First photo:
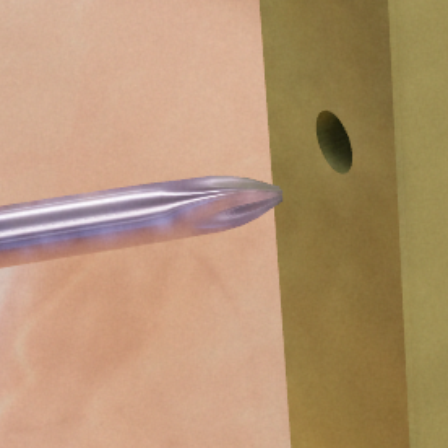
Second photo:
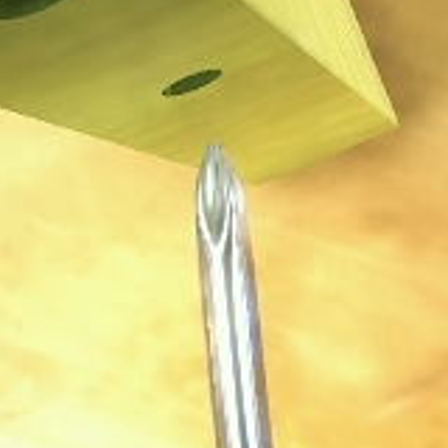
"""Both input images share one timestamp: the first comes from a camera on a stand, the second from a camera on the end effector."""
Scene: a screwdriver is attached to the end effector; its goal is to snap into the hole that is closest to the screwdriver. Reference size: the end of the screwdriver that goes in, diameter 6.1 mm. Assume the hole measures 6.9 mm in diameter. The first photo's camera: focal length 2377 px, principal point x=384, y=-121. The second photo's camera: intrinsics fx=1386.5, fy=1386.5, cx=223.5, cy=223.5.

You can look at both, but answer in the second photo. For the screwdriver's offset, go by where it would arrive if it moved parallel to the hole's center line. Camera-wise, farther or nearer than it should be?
Farther
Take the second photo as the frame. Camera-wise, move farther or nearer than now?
Nearer
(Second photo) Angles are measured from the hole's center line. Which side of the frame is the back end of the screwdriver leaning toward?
Left
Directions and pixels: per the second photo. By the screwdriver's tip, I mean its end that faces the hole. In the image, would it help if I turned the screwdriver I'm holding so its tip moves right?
No
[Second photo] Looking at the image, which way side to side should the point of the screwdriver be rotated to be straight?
Left
